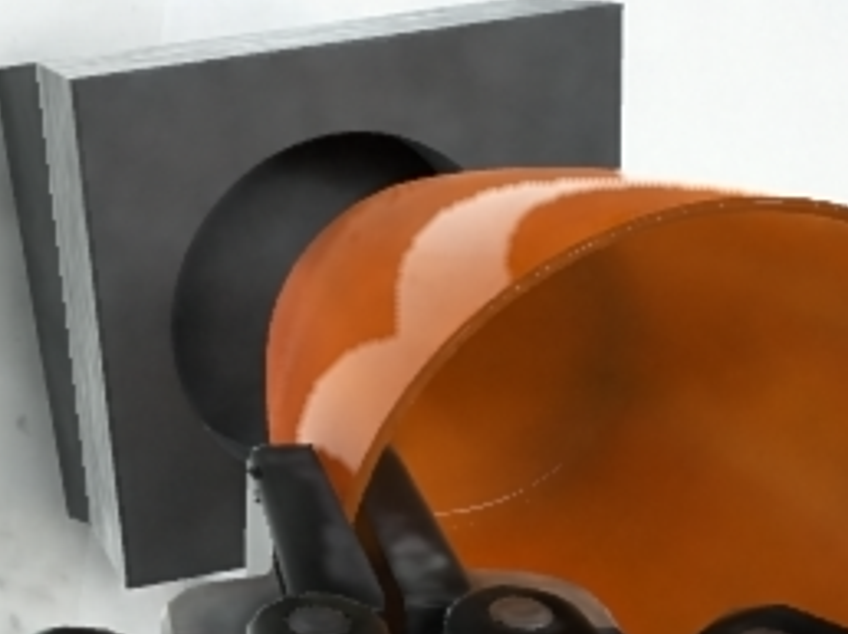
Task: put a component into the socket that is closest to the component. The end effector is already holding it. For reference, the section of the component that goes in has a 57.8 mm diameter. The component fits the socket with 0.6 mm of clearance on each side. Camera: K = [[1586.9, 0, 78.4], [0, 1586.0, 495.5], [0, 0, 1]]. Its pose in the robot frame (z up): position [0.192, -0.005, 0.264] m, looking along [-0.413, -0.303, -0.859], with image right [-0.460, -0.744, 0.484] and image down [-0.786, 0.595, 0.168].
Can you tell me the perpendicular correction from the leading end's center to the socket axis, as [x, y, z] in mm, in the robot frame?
[-0.6, 3.3, -1.1]
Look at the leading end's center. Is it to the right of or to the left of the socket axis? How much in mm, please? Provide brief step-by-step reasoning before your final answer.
Leading end at x=426, y=340, socket at x=346, y=315
Gap along the axis ≈ 26.6 mm
Pushed straight in, it lands at x=363, y=301
Its miss has a component of 16.1 px to the right
Scale that way ≈ 5.82 px/mm
Offset = 16.1 / 5.82 = 2.8 mm
So: 2.8 mm right
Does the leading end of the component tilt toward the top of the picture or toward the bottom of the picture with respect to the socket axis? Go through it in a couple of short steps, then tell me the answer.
Leading end at x=426, y=340
50 mm back along its center line: x=571, y=467
If it were straight, that would be at x=590, y=440
The difference has a component of 25.9 px toward the bottom of the picture
At about 8.01 px/mm, that's 25.9 / 8.01 = 3.2 mm
Its back end leans asin(3.2 / 50) = 4° that way, so its leading end points toward the top of the picture
So: up
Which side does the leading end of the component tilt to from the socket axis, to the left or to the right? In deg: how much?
2 degrees right
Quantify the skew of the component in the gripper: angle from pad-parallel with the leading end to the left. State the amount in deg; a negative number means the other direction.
6
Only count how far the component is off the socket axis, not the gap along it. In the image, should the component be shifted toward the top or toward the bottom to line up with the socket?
Toward the bottom
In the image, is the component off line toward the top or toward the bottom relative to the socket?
Toward the top
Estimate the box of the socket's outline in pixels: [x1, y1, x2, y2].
[171, 132, 515, 484]
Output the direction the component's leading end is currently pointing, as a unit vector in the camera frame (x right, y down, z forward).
[-0.15, -0.39, 0.91]
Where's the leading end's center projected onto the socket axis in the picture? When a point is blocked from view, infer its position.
x=407, y=355
